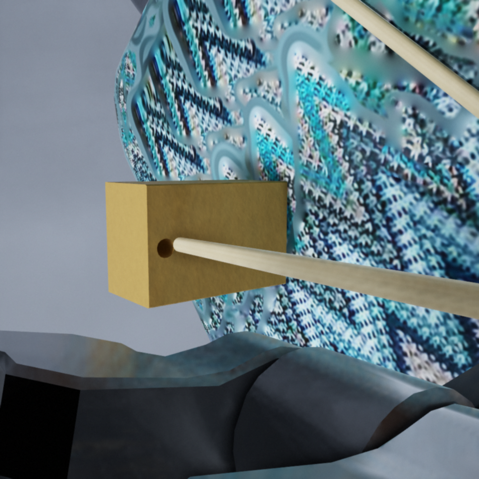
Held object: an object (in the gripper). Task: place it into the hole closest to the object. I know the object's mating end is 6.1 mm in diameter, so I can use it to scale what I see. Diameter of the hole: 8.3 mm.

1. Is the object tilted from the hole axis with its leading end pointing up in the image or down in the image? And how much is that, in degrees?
down, 1 degree
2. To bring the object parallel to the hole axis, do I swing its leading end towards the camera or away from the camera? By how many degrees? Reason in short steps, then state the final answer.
Leading end at [178, 244]
50 mm back along its center line: [238, 255]
If it were straight, that would be at [256, 261]
The difference has a component of 17.4 px towards the camera
At about 2.25 px/mm, that's 17.4 / 2.25 = 7.7 mm
Its rear end leans asin(7.7 / 50) = 9° that way, so its leading end points away from the camera
Answer: towards, 9 degrees
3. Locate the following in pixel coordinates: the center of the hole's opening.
[165, 248]
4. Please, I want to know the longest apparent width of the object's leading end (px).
14 px
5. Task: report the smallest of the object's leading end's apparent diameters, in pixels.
13 px
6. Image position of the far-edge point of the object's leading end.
[185, 245]
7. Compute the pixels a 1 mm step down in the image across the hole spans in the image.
2.3
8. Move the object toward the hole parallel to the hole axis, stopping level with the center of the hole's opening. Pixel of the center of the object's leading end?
[166, 241]
